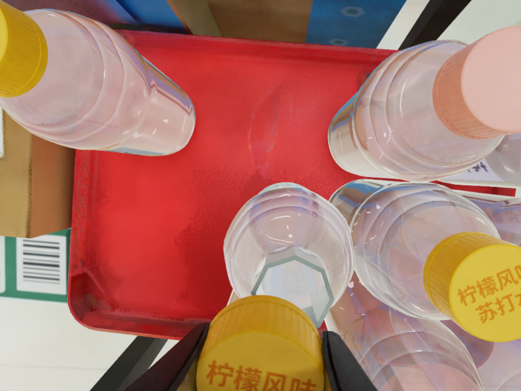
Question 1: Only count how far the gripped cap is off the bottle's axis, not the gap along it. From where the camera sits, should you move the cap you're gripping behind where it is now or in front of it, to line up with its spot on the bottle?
In front

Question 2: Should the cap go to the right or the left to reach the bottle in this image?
The right

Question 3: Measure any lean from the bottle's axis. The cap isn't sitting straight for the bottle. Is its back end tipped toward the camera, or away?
Away
